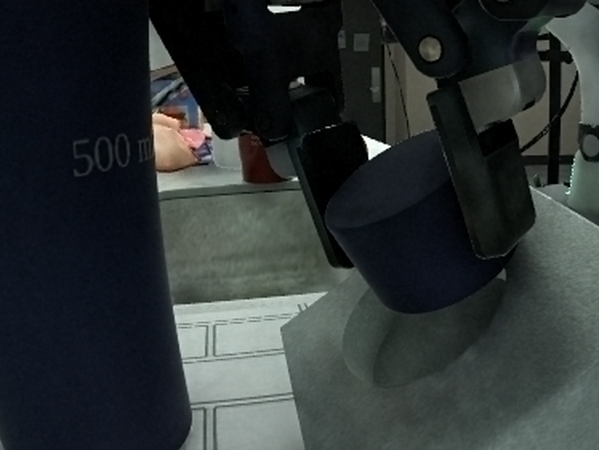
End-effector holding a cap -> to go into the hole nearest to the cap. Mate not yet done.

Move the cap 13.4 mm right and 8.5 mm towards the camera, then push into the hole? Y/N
No. That move goes the wrong way. Swing the cap's rear end 3 degrees left, pivoting on its leading end. Move the cap 13.4 mm left and 8.5 mm towards the camera. Then push it straight in.
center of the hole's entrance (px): (419, 306)
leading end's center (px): (447, 256)
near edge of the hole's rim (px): (453, 360)
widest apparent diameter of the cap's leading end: 160 px
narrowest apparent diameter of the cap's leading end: 86 px
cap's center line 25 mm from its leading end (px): (402, 181)
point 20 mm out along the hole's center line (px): (376, 251)
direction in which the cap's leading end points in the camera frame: [0.50, 0.76, 0.41]
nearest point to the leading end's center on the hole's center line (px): (416, 302)
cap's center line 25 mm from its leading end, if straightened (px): (397, 185)
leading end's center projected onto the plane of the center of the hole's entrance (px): (449, 260)
